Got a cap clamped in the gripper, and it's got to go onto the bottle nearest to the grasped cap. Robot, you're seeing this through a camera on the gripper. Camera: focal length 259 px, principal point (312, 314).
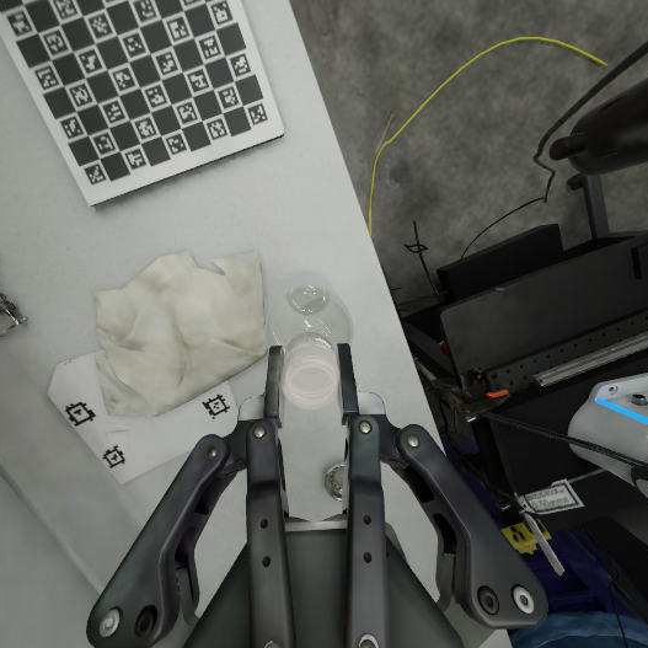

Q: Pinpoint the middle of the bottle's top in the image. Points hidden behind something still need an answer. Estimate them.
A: (309, 357)
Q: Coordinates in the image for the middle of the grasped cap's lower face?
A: (310, 366)
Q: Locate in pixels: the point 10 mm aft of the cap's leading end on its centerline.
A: (311, 375)
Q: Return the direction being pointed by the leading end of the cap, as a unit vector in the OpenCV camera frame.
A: [-0.02, -0.33, 0.94]
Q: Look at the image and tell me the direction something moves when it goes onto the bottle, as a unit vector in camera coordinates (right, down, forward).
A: [-0.02, -0.22, 0.97]
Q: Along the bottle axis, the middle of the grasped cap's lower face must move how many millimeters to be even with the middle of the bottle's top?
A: 12.5 mm
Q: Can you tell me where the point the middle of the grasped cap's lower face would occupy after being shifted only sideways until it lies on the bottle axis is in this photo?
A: (309, 365)
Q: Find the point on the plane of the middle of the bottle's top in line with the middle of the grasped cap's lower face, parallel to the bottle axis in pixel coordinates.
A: (310, 357)
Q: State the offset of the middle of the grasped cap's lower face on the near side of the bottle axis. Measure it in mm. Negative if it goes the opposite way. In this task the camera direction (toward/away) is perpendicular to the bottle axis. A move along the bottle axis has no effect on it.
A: -0.2
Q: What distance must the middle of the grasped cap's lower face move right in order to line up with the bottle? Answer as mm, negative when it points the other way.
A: -0.4
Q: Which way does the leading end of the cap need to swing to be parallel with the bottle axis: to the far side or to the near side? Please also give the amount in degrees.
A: 6° to the far side
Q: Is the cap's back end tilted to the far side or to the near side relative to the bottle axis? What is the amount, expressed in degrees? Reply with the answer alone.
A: 6° to the far side
